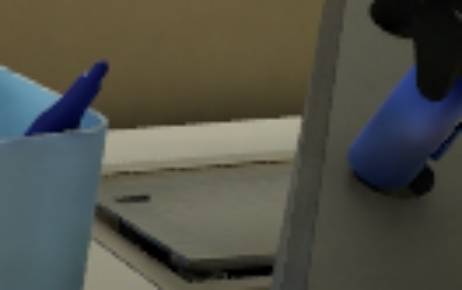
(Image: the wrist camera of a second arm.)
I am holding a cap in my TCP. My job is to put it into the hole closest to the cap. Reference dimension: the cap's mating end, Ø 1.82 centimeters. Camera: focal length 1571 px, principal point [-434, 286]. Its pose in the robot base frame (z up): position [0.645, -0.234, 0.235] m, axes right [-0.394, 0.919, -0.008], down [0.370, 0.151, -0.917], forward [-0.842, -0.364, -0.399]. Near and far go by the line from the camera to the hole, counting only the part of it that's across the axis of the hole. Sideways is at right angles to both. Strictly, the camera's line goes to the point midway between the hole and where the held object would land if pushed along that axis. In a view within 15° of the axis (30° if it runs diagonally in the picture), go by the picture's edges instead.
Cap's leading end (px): [380, 164]
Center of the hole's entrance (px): [392, 171]
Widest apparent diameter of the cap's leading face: 71 px
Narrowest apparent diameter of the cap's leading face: 47 px
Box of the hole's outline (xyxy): [351, 144, 434, 198]
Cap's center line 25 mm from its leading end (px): [425, 106]
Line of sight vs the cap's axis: 46.7°
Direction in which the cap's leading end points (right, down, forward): [-0.05, 0.54, 0.84]
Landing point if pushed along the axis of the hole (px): [376, 171]
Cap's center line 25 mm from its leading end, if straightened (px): [414, 95]
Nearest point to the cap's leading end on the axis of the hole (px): [396, 163]

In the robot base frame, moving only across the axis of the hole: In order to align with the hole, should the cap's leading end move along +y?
Yes

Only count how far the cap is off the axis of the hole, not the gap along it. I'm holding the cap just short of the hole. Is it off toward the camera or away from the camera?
It's off toward the camera.

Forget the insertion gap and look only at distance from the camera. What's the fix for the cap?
Move it away from the camera.

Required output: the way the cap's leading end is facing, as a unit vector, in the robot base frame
[-0.49, -0.27, -0.83]

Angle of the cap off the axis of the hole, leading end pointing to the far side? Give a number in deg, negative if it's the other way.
+4.8

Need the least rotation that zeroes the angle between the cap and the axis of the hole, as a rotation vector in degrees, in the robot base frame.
[7, -7, -2]

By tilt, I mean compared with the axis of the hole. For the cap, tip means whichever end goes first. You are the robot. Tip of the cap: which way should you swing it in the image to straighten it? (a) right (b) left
a

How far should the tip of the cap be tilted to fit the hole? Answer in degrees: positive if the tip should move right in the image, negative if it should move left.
+8.5°
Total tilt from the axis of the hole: 9.7°
